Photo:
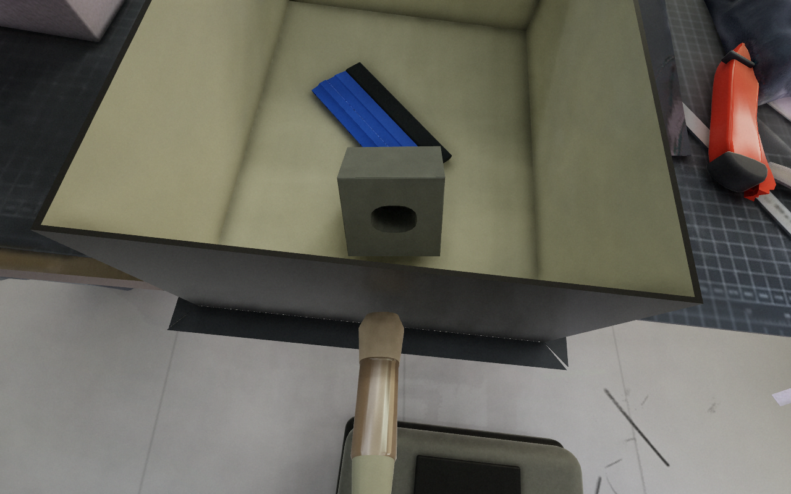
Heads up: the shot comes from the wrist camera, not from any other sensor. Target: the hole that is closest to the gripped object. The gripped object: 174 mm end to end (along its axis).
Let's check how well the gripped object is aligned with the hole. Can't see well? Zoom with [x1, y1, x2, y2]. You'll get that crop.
[220, 160, 550, 490]
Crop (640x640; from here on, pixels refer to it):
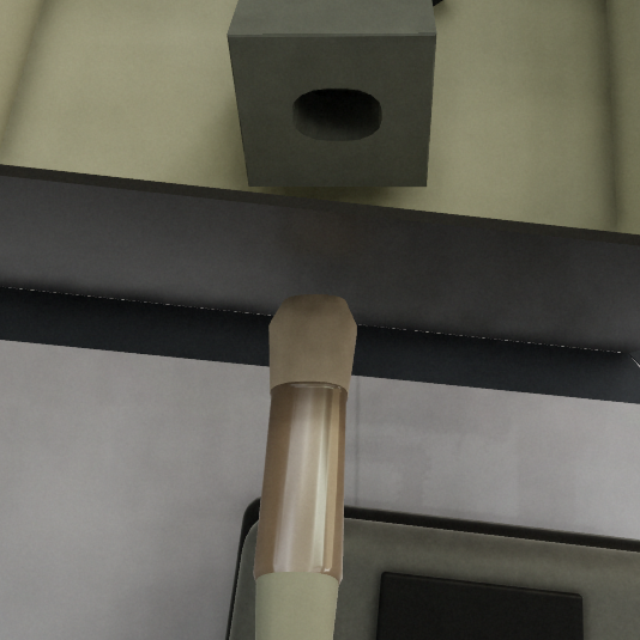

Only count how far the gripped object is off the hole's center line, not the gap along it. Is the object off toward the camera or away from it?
away

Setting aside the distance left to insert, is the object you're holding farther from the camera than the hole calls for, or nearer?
Farther

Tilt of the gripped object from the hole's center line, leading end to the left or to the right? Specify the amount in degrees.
1 degree left

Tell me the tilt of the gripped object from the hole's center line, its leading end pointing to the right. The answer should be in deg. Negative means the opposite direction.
-1
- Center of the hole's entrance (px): (336, 115)
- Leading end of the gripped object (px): (314, 304)
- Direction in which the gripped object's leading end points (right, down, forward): [0.02, -0.62, 0.79]
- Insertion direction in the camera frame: [0.04, -0.63, 0.78]
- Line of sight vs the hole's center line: 35 degrees
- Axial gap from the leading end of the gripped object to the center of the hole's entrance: 54.0 mm
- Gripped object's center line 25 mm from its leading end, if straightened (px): (304, 424)
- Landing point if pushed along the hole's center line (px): (328, 136)
